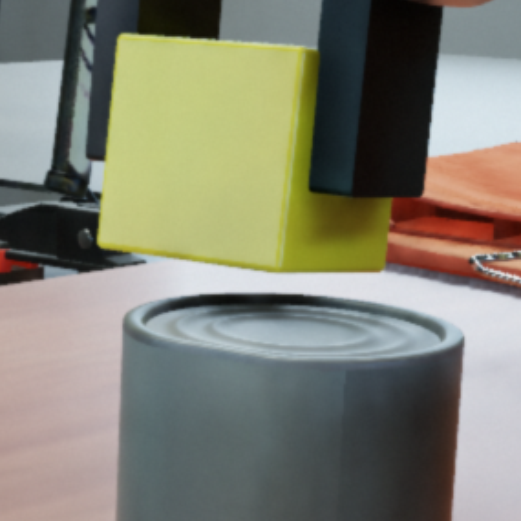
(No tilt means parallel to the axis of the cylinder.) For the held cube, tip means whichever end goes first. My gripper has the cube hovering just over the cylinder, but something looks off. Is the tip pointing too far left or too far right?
Too far left.
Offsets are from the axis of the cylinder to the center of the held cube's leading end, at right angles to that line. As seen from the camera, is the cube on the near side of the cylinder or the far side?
far
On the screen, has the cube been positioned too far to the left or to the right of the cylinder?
It has been positioned too far to the left.
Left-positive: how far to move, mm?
-7.0 mm
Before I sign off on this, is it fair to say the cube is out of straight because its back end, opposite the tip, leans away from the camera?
Yes
